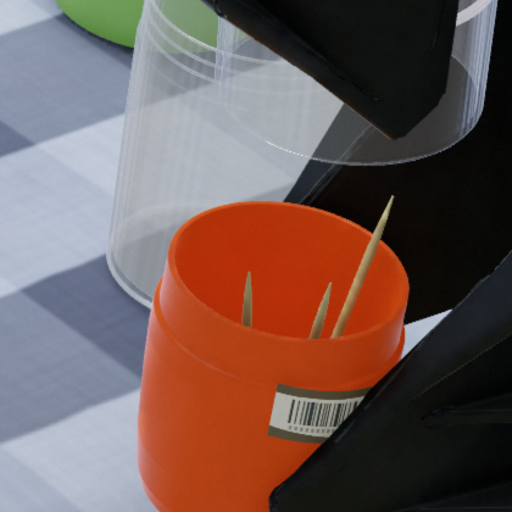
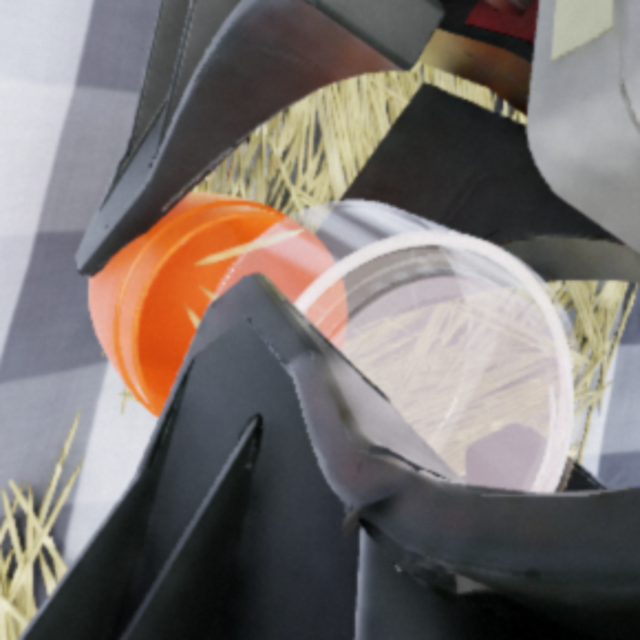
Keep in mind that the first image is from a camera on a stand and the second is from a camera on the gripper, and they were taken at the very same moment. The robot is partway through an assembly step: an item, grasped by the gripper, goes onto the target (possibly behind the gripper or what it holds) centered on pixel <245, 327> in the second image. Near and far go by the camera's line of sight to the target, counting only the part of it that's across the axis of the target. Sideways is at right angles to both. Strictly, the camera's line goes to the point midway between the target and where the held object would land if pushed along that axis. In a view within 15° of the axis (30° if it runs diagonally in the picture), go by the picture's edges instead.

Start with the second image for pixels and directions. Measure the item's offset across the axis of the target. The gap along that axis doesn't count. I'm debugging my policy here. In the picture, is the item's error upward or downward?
Upward
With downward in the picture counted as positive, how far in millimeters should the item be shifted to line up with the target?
+5 mm
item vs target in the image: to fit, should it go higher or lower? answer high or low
low
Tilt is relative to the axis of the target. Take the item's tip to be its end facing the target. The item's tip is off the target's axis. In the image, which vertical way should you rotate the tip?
Down
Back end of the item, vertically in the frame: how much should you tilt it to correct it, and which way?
5°, up
